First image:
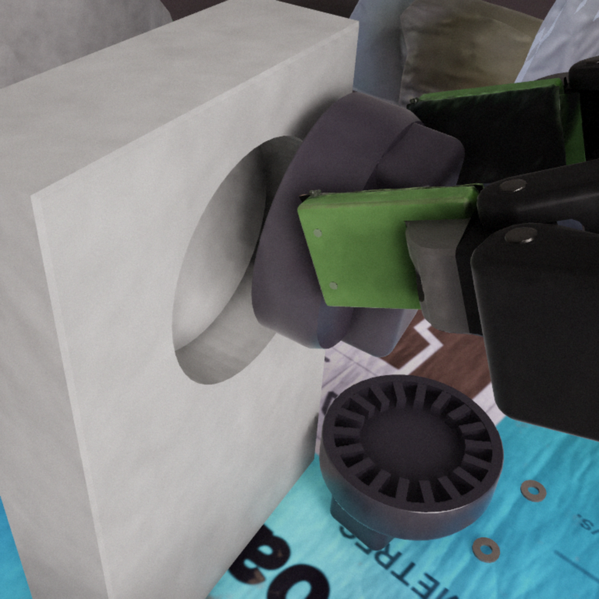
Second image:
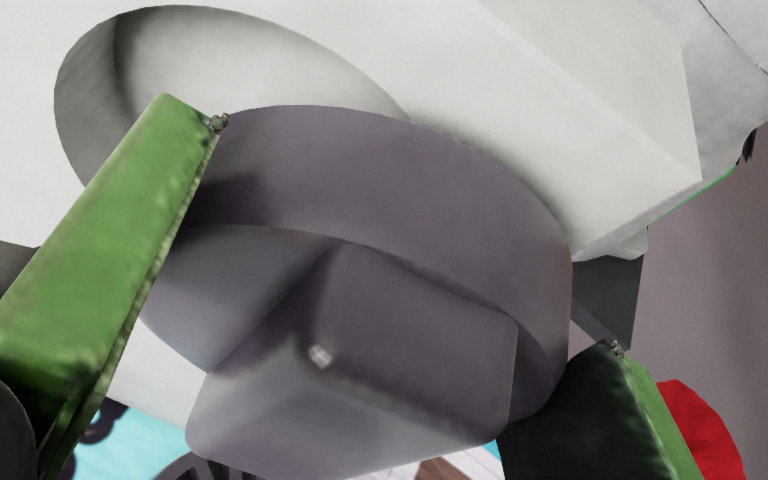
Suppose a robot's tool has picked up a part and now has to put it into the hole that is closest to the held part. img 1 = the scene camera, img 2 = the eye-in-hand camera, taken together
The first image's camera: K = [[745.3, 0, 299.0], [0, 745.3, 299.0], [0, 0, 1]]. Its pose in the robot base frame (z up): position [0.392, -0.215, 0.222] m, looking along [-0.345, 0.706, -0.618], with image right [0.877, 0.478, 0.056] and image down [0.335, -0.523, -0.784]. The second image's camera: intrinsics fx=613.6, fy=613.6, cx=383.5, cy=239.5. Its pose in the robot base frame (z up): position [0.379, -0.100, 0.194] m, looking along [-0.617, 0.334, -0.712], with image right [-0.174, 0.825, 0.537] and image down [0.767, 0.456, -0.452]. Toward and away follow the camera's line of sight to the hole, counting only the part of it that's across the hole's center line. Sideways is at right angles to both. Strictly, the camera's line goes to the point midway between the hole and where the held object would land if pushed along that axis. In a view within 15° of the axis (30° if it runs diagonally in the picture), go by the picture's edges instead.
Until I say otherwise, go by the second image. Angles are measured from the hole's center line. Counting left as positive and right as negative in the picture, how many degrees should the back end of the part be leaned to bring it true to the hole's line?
2°

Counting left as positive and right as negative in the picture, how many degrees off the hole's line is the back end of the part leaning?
-2°

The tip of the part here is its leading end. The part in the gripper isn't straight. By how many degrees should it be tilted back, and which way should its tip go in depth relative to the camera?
6°, tip away from the camera

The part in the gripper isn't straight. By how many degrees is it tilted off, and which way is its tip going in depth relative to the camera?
6°, tip toward the camera

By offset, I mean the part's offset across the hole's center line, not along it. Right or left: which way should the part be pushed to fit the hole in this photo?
It should be pushed to the left.
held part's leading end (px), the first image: (315, 213)
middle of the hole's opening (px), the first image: (256, 264)
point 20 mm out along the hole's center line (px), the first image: (327, 294)
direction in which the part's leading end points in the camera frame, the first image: [-0.87, -0.40, 0.28]
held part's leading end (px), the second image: (361, 256)
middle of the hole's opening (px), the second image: (250, 193)
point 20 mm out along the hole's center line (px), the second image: (199, 295)
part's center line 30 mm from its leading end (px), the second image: (304, 451)
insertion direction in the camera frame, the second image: [0.22, -0.74, 0.63]
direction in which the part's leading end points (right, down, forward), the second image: [0.22, -0.81, 0.55]
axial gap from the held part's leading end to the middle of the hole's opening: 5 mm
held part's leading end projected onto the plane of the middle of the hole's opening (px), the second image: (369, 229)
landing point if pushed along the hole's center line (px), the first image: (297, 206)

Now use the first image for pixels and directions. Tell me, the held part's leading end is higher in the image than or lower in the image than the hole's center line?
higher

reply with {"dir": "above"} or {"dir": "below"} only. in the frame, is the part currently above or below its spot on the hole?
{"dir": "above"}
